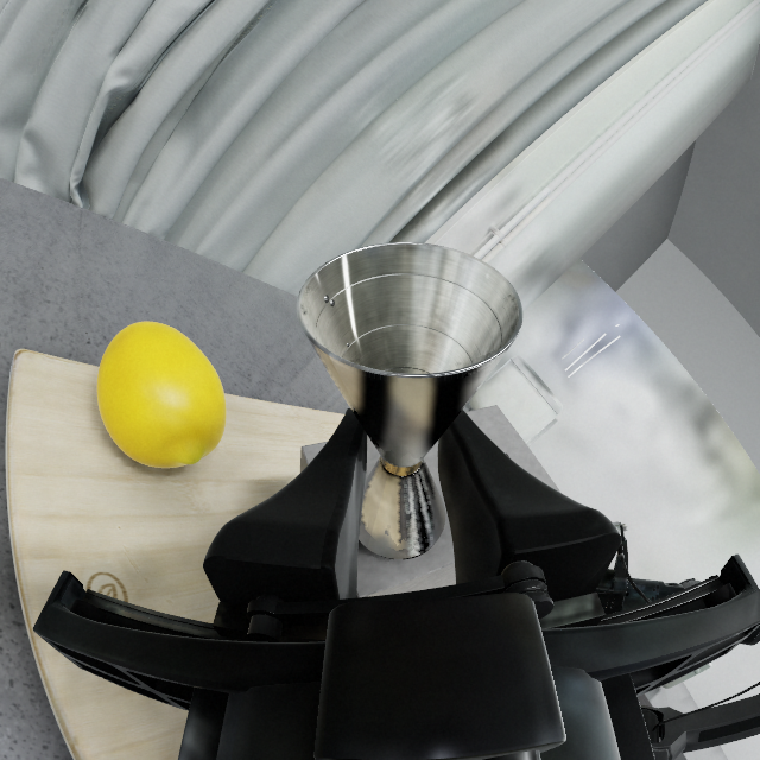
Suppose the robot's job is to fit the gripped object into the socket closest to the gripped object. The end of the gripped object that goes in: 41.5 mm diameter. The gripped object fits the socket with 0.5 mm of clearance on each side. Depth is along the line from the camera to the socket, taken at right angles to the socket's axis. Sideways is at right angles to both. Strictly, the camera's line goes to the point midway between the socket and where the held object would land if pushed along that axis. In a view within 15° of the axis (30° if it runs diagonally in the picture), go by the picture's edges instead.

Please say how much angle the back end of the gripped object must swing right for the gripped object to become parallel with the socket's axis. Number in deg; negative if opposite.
8

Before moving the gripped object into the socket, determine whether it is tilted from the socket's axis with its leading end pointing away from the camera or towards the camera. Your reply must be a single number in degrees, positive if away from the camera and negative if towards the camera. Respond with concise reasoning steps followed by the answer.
Leading end at [398, 514]
50 mm back along its center line: [402, 455]
If it were straight, that would be at [430, 445]
The difference has a component of 18.9 px towards the camera
At about 2.29 px/mm, that's 18.9 / 2.29 = 8.3 mm
Its back end leans asin(8.3 / 50) = 10° that way, so its leading end points away from the camera
Answer: 10

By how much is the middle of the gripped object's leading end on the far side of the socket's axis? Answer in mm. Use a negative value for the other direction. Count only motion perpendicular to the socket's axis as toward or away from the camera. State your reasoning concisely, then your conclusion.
Leading end at [398, 514], socket at [396, 516]
Gap along the axis ≈ 5.8 mm
Pushed straight in, it lands at [395, 520]
Its miss has a component of 3.6 px towards the camera
Scale that way ≈ 1.9 px/mm
Offset = 3.6 / 1.9 = 1.9 mm
Answer: -1.9
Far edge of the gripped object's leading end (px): [415, 476]
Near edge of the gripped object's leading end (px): [379, 555]
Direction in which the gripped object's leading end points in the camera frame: [0.02, 0.67, 0.74]
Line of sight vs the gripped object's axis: 23 deg
